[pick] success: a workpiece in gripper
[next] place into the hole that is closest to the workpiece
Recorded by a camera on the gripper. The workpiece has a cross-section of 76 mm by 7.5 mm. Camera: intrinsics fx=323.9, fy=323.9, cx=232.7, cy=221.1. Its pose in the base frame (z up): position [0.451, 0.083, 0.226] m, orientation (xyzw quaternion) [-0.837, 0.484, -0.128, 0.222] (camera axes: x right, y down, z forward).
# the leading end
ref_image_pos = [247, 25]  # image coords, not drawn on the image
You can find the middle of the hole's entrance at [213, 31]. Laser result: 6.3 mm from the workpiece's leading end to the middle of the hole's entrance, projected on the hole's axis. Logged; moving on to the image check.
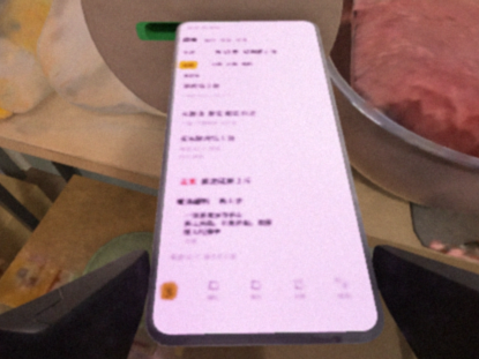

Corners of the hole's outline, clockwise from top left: [143, 23], [282, 23], [279, 40], [147, 39]
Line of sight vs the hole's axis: 30 degrees
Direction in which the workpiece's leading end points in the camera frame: [-0.02, -0.89, 0.46]
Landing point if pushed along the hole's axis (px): [246, 19]
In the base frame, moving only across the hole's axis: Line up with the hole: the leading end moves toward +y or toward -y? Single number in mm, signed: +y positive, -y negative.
16.5
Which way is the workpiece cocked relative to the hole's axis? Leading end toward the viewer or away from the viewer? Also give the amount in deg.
Toward, 2 degrees
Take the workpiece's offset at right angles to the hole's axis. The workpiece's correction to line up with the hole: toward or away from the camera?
Away
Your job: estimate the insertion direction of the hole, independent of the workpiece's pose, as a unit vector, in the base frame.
[0.87, 0.50, 0.00]
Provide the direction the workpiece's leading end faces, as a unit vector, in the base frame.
[0.86, 0.51, 0.04]
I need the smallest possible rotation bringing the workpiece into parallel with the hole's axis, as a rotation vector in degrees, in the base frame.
[-1, 2, -1]
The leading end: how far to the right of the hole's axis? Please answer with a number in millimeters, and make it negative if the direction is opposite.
18.9
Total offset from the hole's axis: 20.3 mm
